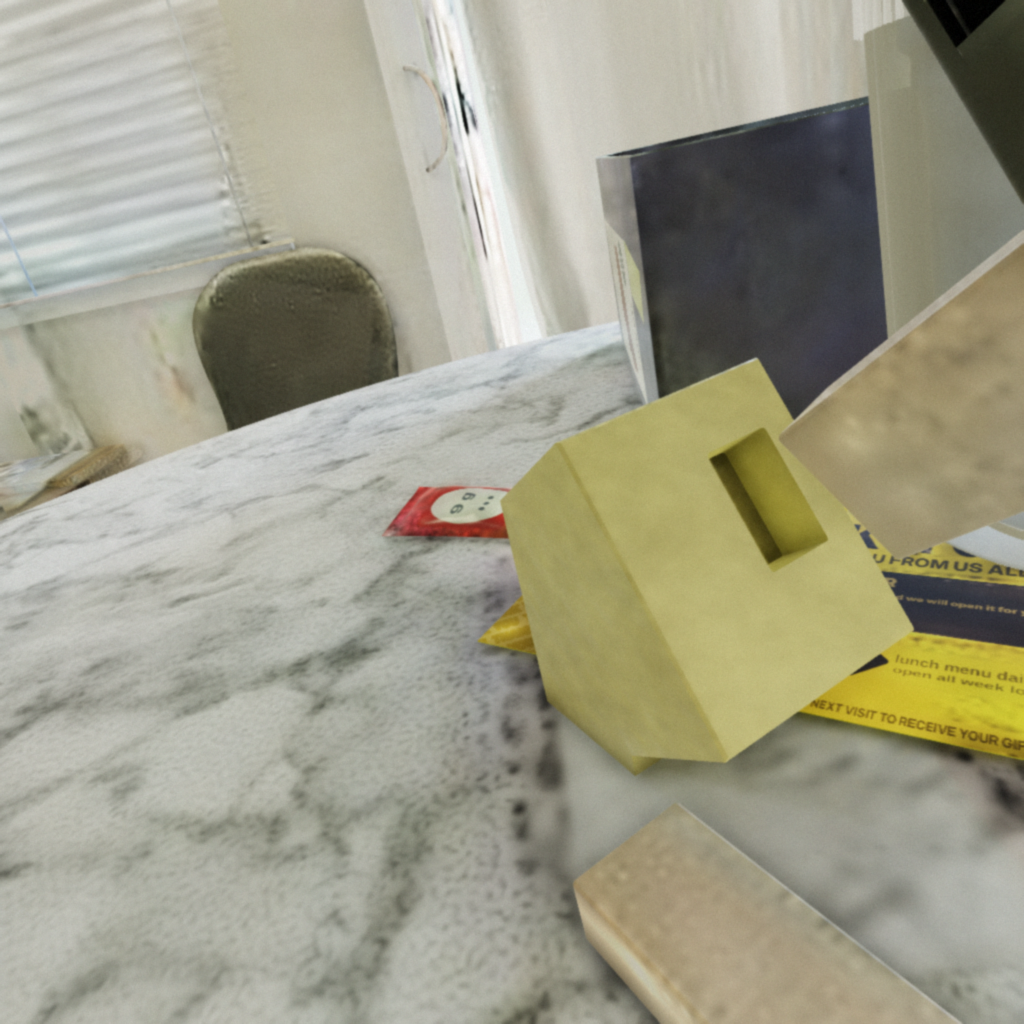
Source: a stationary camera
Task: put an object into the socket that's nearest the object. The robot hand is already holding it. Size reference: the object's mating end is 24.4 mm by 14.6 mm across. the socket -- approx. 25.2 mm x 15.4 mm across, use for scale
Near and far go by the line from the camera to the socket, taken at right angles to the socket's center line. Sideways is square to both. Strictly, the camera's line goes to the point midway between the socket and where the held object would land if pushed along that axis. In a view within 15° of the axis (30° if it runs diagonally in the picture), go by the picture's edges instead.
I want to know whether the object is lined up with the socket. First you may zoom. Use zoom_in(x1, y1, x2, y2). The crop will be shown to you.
zoom_in(424, 160, 1024, 760)
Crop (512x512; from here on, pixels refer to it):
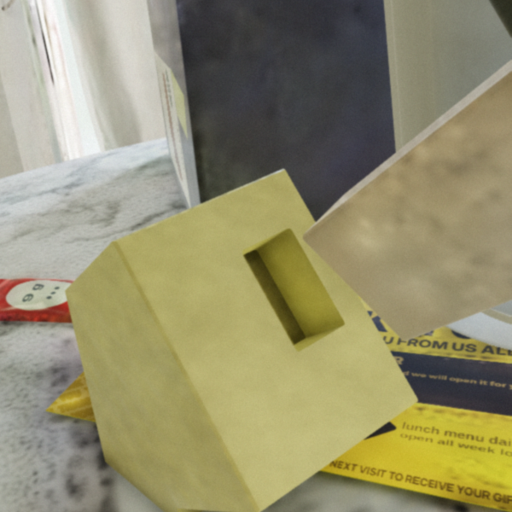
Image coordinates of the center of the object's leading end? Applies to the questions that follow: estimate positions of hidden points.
[372, 265]
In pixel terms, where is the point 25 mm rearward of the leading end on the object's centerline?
[491, 195]
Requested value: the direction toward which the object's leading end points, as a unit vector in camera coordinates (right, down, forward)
[-0.21, 0.33, 0.92]
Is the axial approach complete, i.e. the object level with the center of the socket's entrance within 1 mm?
no
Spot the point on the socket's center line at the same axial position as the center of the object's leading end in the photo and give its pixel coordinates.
[396, 238]
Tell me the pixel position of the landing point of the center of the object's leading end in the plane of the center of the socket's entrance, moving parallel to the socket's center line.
[272, 310]
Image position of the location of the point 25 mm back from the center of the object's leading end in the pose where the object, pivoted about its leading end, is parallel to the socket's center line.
[505, 206]
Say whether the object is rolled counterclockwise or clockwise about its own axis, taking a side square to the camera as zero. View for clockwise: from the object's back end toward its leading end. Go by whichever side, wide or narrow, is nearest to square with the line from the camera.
counterclockwise
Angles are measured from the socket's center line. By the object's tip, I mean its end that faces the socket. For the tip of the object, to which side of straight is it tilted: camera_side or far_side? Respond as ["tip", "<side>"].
["tip", "far_side"]
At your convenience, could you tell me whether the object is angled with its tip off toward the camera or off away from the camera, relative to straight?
Away
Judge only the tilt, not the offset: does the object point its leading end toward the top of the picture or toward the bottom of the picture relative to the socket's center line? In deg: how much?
down, 5°
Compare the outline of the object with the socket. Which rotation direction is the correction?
Clockwise
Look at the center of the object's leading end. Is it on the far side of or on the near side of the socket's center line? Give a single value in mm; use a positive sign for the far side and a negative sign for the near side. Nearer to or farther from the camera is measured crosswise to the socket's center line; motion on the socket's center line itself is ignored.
-8.0
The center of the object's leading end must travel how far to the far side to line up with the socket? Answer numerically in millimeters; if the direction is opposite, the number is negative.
+8.0
